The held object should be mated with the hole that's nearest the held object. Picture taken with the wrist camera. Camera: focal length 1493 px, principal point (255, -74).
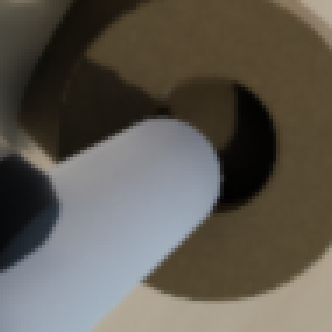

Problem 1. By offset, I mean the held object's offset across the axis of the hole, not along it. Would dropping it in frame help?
No

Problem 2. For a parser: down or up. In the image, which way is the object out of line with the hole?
down

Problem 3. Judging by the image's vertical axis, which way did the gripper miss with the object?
Down

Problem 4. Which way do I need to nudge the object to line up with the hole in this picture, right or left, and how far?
Right, 8.9 mm
